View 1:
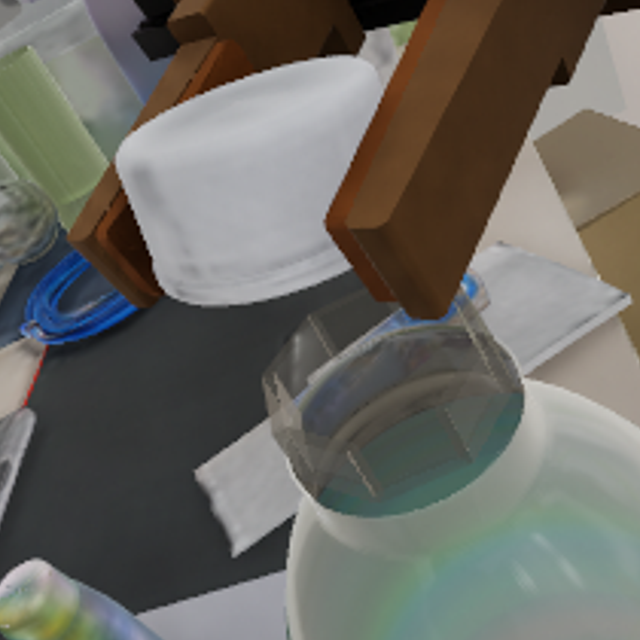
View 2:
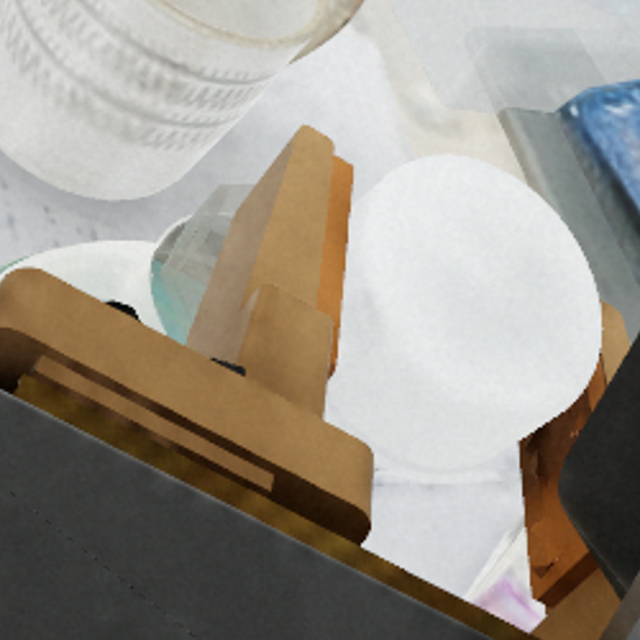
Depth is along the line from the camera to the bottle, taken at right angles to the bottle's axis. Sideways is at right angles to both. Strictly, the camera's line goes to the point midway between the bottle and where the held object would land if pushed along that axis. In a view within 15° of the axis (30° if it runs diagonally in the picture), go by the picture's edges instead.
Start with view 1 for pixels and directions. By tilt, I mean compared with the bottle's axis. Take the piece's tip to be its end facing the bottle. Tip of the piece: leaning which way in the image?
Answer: Left
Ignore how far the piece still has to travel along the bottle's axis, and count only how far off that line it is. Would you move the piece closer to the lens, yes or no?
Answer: Yes
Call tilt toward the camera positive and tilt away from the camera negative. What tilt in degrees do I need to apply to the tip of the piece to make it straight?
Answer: -6.3°
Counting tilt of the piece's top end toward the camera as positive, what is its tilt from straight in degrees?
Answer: -6.3°
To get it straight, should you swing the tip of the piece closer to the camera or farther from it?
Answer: farther
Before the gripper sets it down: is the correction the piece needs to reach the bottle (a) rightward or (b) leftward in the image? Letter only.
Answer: a
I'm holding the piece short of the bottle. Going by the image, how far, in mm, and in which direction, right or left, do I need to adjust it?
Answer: 1.4 mm, right
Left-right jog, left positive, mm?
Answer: -1.4 mm
